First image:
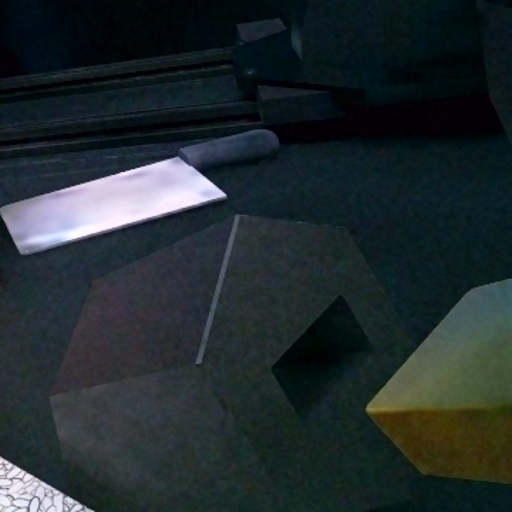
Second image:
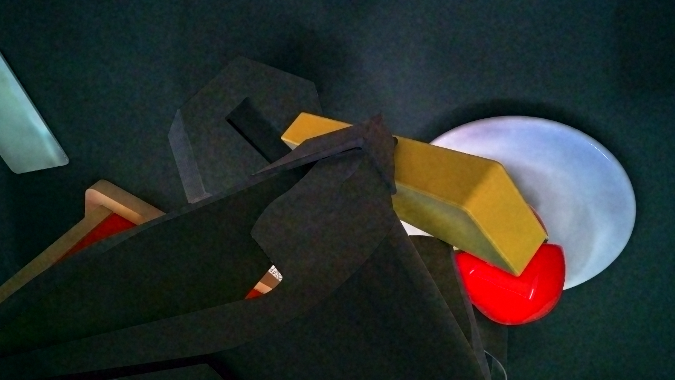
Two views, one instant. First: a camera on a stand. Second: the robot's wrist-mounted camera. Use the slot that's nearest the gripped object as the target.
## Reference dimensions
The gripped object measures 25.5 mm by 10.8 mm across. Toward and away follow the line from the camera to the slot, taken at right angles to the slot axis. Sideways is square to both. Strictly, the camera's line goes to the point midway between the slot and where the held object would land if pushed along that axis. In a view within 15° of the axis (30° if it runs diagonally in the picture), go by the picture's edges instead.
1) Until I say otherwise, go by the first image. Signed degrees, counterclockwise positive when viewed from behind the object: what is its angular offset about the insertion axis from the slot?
+7
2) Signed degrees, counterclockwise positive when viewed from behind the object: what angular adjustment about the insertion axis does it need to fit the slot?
-7
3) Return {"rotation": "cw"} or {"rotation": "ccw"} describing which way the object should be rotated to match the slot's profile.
{"rotation": "cw"}
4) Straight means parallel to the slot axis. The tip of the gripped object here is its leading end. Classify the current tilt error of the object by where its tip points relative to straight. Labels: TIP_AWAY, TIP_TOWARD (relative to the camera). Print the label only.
TIP_AWAY
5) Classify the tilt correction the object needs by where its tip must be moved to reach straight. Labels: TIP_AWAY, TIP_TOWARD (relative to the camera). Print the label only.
TIP_TOWARD
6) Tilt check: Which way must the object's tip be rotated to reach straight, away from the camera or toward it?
The tip must be rotated 21° toward the camera.
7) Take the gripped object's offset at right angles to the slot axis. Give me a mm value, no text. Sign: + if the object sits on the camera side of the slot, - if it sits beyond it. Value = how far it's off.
12.9
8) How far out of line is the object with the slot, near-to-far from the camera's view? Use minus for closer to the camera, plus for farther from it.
-12.9 mm
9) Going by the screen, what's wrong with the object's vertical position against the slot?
It's low
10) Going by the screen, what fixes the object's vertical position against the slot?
Bring it higher
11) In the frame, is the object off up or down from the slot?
down
